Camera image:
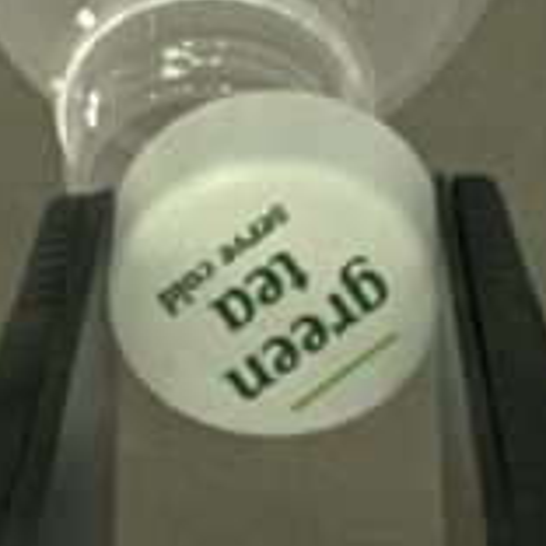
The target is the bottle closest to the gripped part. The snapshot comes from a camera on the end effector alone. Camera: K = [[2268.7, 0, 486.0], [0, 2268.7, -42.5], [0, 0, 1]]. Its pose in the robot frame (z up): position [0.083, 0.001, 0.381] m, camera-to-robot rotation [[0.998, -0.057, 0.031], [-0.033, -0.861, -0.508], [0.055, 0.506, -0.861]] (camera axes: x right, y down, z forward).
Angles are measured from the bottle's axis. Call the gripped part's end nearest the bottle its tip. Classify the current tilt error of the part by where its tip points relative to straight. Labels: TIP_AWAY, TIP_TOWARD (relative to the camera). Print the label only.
TIP_AWAY

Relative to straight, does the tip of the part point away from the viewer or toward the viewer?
away

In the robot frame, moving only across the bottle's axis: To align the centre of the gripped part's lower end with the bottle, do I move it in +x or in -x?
-x

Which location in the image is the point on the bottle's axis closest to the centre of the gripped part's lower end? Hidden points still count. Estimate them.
[204, 205]

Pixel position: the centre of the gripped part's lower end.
[277, 230]

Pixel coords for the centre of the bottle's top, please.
[205, 197]

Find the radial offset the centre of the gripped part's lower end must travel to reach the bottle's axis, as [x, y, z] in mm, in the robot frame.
[-6.5, 3.5, 0.0]

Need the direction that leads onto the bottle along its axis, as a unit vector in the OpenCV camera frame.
[-0.06, -0.51, 0.86]

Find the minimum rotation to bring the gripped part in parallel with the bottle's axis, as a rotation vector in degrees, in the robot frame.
[5, -1, 0]

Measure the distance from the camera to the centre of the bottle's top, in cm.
21.4 cm

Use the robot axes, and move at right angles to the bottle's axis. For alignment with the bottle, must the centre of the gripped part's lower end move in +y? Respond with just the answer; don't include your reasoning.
Yes

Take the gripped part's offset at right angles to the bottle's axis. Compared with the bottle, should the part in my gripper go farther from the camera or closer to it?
It should go closer to the camera.

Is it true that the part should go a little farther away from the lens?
No

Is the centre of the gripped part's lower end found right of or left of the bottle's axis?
Right

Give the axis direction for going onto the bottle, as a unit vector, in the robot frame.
[0.00, 0.00, -1.00]

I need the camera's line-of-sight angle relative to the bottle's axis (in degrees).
37

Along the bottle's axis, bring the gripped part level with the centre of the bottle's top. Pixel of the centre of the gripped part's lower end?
[278, 222]

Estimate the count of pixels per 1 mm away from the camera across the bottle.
8.7
